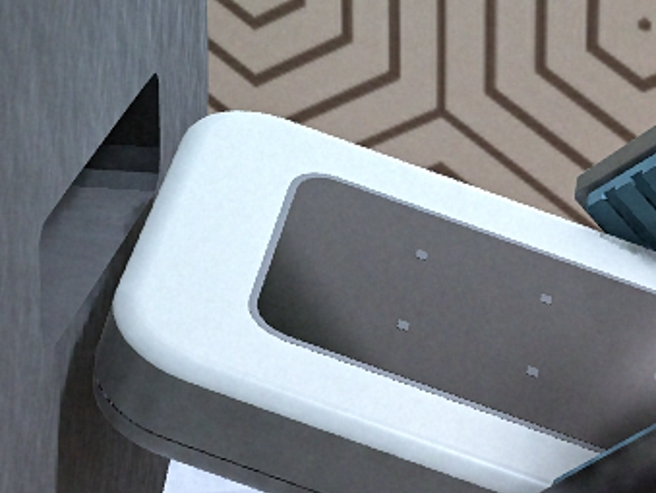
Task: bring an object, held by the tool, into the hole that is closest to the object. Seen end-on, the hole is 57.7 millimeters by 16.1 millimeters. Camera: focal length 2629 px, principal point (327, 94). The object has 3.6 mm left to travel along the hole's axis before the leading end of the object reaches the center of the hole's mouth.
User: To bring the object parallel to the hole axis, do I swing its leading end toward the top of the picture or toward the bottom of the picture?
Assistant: down
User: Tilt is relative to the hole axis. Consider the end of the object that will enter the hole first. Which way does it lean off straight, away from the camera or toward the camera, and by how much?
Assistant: Toward the camera, 10.0°
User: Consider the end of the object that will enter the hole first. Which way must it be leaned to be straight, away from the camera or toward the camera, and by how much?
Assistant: Away from the camera, 10.0°
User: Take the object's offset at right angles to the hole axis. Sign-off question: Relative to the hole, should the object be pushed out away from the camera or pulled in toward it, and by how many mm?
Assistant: In toward the camera, 3.3 mm
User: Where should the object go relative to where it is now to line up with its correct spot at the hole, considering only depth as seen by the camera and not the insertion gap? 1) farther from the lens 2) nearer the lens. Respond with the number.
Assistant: 2
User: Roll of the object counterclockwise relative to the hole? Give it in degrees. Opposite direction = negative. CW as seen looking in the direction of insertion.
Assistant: 11.5
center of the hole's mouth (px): (105, 203)
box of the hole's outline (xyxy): [38, 65, 160, 364]
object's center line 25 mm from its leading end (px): (333, 314)
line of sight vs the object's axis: 87.3 degrees
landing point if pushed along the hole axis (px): (108, 243)
